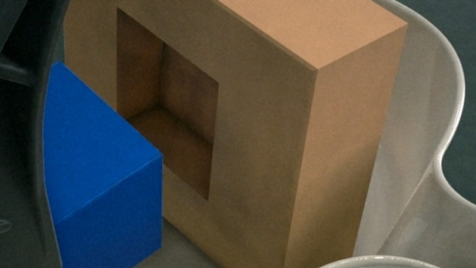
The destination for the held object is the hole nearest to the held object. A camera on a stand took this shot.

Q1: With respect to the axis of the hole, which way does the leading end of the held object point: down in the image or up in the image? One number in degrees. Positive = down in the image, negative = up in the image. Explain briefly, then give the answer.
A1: Leading end at [112, 156]
10 mm back along its center line: [84, 174]
If it were straight, that would be at [83, 170]
The difference has a component of 3.6 px down in the image
At about 3.57 px/mm, that's 3.6 / 3.57 = 1.0 mm
Its rear end leans asin(1.0 / 10) = 6° that way, so its leading end points up in the image
Answer: -6
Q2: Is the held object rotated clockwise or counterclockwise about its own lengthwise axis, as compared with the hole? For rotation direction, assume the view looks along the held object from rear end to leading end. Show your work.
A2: Across its leading end, its midline runs from [64, 111] to [162, 204]
Matched to the hole, that would run from [65, 117] to [162, 198]
So it's rolled about 6° clockwise
Answer: Clockwise
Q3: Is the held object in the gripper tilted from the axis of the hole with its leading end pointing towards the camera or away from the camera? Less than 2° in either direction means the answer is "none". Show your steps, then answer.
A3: Leading end at [112, 156]
10 mm back along its center line: [84, 174]
If it were straight, that would be at [83, 170]
The difference has a component of 1.2 px away from the camera
At about 1.52 px/mm, that's 1.2 / 1.52 = 0.8 mm
Its rear end leans asin(0.8 / 10) = 5° that way, so its leading end points towards the camera
Answer: Towards
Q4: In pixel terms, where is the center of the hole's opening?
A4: [163, 105]
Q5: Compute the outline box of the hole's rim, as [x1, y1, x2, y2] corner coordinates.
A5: [116, 6, 218, 201]
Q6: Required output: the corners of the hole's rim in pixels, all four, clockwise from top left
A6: [116, 6], [218, 82], [208, 201], [116, 124]
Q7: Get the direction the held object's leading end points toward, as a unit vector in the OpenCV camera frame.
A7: [0.70, -0.51, 0.49]
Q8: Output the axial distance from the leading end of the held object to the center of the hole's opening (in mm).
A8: 22.2
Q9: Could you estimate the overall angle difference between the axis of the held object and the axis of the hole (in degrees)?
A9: 7
